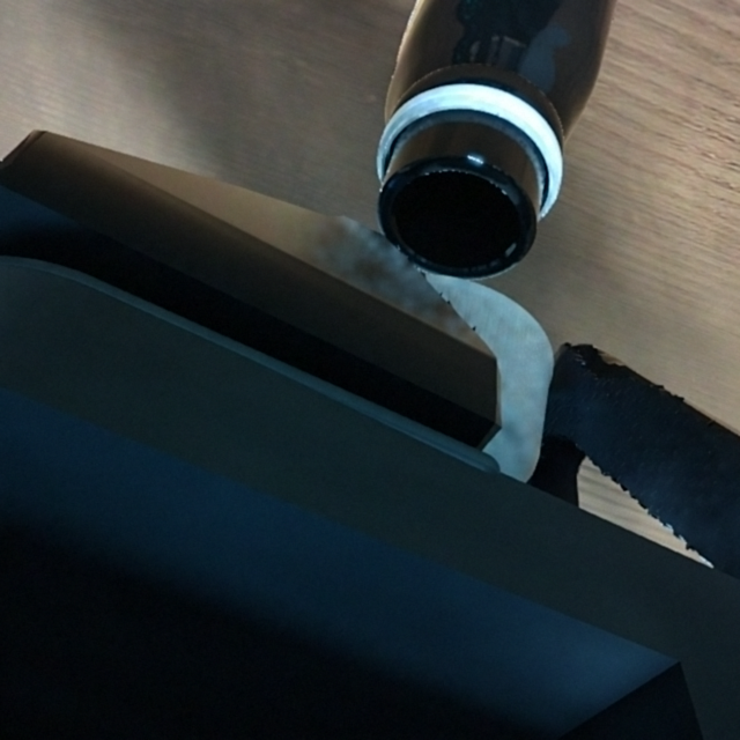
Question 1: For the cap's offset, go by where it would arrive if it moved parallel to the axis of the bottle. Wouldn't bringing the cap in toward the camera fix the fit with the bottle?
Yes
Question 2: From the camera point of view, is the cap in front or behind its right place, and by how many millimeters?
Behind, 1.9 mm
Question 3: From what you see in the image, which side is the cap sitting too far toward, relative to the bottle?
The right
